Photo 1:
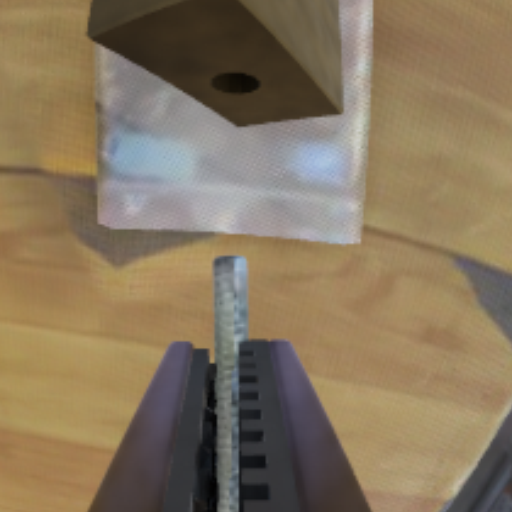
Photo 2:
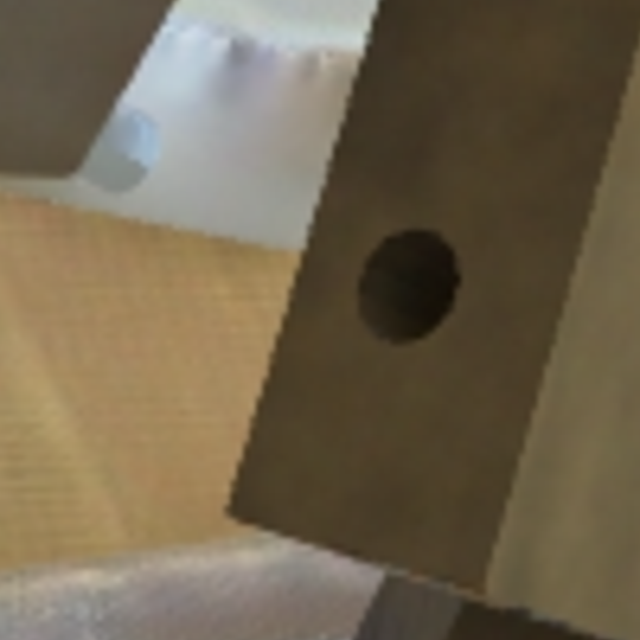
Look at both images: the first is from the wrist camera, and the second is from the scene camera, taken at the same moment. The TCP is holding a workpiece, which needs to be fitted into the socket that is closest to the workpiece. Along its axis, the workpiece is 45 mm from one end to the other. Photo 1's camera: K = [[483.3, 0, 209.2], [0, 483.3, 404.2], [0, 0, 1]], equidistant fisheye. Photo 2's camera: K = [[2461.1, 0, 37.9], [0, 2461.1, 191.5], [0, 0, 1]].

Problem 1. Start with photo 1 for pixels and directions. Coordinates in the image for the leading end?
(229, 257)
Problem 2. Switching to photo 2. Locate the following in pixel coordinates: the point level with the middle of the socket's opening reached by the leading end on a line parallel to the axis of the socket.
(406, 289)
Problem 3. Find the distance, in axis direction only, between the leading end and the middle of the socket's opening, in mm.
26 mm
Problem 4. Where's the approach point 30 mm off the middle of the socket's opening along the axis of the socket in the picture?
(84, 128)
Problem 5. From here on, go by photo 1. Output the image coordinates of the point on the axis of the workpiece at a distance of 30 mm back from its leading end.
(231, 471)
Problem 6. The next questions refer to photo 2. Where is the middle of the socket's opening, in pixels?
(407, 285)
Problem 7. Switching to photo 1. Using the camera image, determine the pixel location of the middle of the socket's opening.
(235, 83)
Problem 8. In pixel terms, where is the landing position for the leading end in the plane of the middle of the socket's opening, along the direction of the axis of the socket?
(236, 84)
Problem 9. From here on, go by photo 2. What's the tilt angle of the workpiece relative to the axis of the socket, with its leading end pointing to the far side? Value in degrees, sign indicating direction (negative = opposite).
3.5
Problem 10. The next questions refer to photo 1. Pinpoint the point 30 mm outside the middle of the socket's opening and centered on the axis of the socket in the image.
(227, 282)
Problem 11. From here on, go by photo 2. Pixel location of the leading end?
(127, 154)
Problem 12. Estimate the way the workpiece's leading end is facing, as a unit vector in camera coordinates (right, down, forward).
[0.61, 0.28, 0.74]
